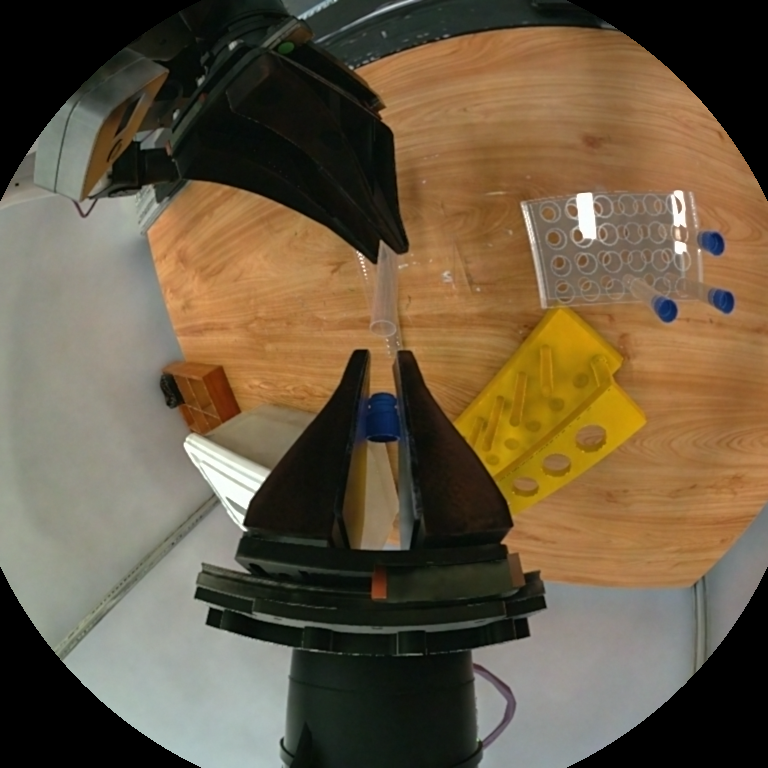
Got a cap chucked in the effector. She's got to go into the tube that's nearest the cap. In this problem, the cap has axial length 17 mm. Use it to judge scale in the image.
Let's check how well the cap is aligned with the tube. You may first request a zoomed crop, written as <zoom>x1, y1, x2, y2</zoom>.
<zoom>260, 230, 480, 450</zoom>
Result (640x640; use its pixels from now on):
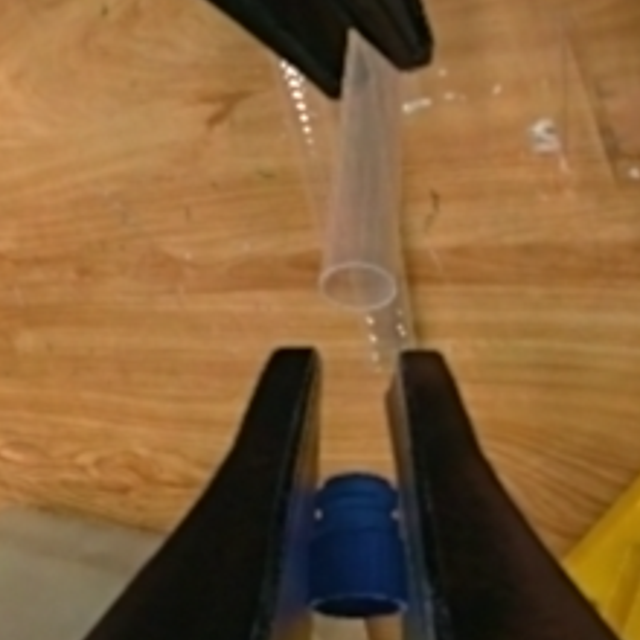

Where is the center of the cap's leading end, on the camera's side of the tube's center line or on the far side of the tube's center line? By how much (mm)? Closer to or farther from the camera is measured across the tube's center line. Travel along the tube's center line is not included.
camera's side, 4 mm

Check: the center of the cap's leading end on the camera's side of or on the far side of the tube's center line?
camera's side

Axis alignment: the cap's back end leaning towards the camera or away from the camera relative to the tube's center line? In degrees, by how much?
away, 0.6°

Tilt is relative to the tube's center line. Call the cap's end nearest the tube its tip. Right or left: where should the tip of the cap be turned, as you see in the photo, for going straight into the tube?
right

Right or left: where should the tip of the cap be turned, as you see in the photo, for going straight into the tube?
right

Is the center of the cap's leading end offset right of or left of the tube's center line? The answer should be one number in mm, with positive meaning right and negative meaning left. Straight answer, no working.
2
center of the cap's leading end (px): (356, 485)
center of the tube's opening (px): (357, 288)
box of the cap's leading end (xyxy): [315, 468, 397, 500]
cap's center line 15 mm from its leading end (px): (357, 595)
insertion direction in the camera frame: [0.06, -0.90, 0.43]
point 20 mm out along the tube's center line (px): (349, 399)
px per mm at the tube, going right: 6.4
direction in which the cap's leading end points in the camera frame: [-0.01, -0.91, 0.42]
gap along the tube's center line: 35 mm
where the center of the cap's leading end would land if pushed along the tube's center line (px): (371, 271)
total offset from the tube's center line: 5 mm
